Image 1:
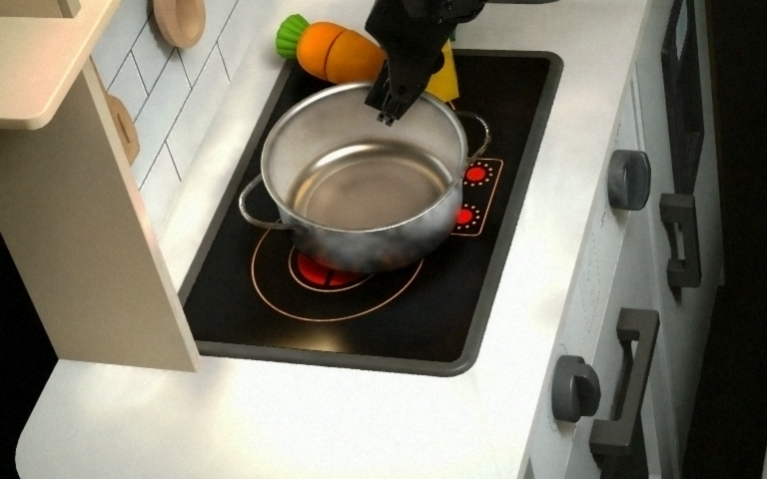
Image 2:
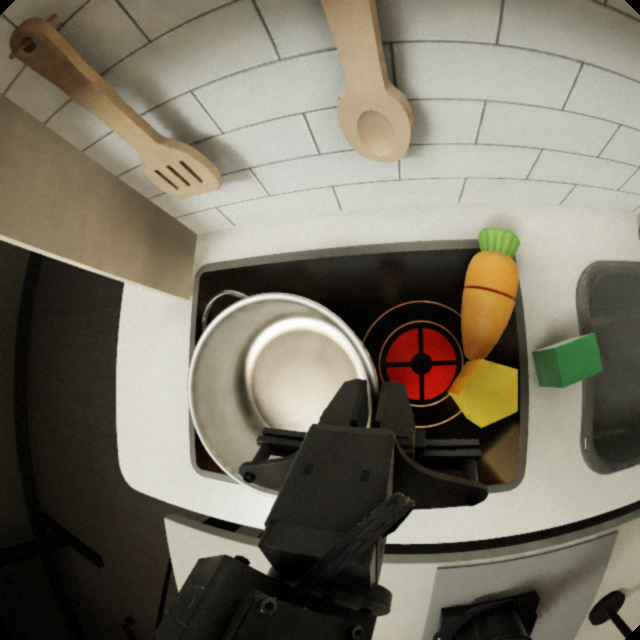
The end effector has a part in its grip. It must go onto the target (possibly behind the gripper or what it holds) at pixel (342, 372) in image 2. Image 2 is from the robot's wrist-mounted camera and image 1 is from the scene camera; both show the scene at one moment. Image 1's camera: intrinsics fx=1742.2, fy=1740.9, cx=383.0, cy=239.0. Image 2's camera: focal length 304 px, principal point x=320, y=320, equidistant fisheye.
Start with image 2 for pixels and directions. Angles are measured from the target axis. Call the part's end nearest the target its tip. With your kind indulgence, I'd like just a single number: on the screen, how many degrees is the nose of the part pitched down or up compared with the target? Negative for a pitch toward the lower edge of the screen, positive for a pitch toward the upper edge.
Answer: +6°
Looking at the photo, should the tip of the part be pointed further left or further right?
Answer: It should be pointed further left.
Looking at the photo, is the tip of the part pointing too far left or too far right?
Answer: It's pointing too far right.
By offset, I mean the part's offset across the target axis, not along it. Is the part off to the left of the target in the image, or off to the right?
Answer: It's off to the left.
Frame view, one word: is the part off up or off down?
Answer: down
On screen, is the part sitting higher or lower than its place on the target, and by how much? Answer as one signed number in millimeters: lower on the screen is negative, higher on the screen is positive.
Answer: -11.5 mm
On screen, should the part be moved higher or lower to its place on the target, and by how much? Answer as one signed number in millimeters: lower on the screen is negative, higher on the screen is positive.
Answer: +11.5 mm
